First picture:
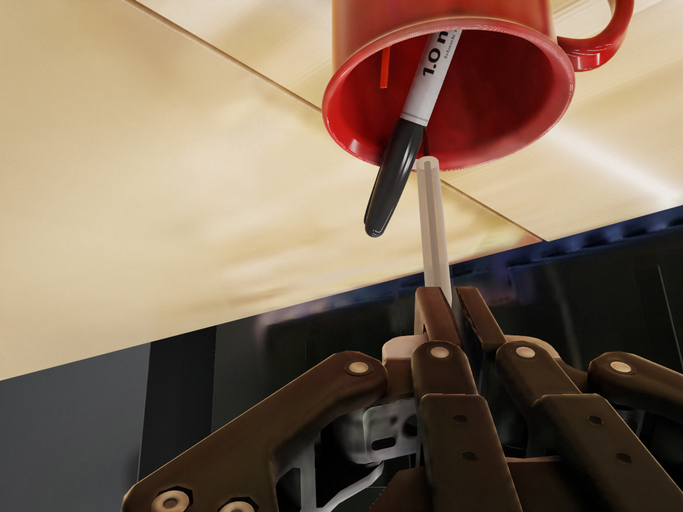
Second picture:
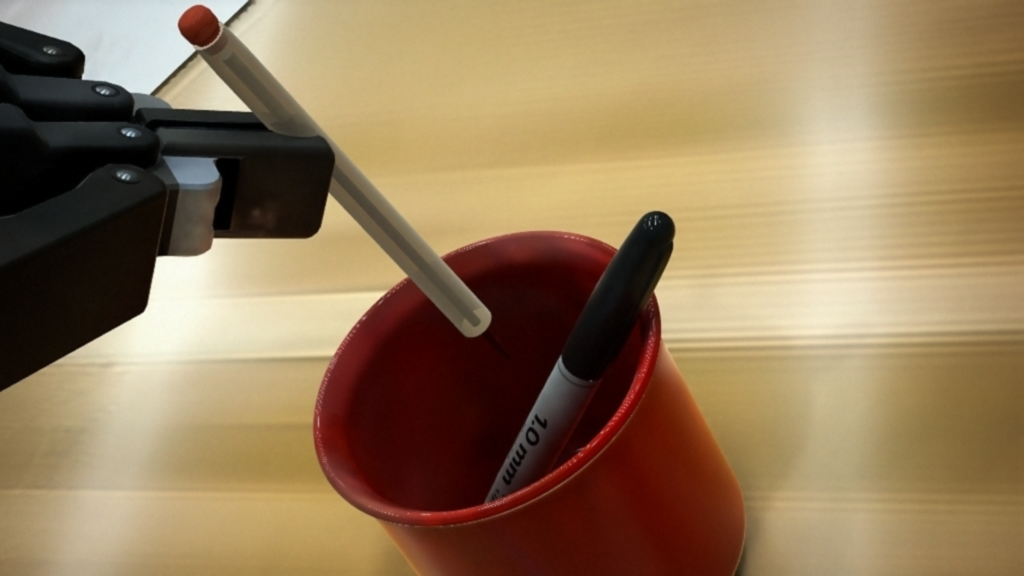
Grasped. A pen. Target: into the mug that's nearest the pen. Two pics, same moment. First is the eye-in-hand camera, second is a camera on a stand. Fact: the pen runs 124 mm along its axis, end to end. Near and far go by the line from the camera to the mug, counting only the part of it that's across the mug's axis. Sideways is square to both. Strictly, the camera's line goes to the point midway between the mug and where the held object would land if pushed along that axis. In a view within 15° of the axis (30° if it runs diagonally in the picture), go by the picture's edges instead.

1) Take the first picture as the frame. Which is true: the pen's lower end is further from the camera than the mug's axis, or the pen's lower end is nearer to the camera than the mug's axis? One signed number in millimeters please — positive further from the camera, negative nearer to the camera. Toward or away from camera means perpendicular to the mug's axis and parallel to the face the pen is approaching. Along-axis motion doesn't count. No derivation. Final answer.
5
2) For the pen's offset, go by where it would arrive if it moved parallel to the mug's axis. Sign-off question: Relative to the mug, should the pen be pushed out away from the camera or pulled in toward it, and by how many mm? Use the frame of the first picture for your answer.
In toward the camera, 5 mm
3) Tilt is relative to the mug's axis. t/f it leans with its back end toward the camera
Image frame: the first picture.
true
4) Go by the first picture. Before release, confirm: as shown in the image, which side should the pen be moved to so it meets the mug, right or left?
Right
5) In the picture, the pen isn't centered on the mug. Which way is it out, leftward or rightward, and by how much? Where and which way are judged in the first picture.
Leftward, 8 mm
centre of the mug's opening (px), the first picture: (444, 114)
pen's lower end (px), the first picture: (424, 128)
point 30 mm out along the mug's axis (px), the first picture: (450, 188)
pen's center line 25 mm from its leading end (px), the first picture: (428, 183)
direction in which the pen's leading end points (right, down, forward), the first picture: [0.01, -0.88, 0.48]
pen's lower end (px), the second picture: (511, 360)
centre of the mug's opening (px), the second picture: (480, 366)
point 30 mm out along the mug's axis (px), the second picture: (427, 283)
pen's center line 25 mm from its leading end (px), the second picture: (456, 300)
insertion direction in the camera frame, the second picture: [0.39, 0.65, 0.65]
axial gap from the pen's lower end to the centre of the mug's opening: 2 mm
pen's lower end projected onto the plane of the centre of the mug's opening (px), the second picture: (514, 364)
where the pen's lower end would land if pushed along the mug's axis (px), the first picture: (424, 124)
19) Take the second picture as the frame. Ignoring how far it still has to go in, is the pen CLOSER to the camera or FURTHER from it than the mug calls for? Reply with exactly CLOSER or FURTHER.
CLOSER
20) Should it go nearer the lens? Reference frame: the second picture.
No
